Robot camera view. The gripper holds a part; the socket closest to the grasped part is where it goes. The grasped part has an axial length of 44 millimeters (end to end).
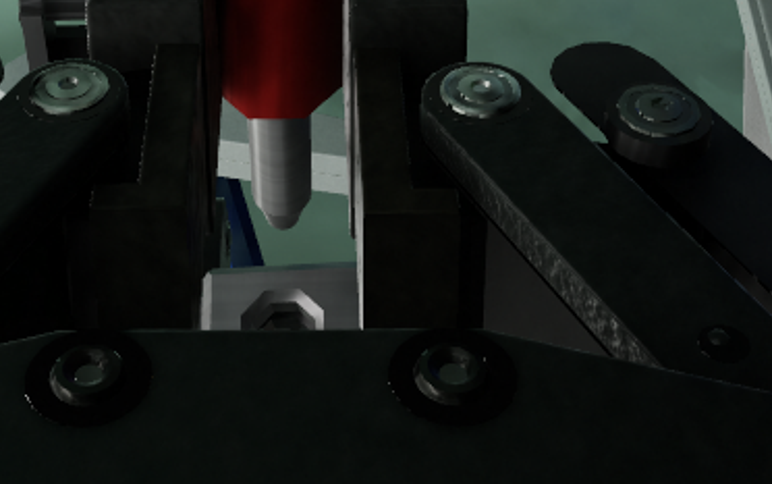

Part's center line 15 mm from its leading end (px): (279, 116)
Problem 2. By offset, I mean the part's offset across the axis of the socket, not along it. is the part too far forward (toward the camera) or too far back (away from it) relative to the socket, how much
too far back, 7.8 mm
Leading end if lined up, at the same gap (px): (276, 315)
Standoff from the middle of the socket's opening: 3.3 mm
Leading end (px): (283, 217)
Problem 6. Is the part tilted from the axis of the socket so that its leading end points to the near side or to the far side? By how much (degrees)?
Near side, 4.8°
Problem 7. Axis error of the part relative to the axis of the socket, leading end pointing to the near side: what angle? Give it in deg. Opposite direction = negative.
+4.8
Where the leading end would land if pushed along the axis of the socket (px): (288, 233)
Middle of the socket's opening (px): (282, 330)
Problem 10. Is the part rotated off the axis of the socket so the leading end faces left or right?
Left
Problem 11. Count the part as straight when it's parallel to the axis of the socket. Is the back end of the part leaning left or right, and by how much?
Right, 8.8°
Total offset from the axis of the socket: 8.5 mm
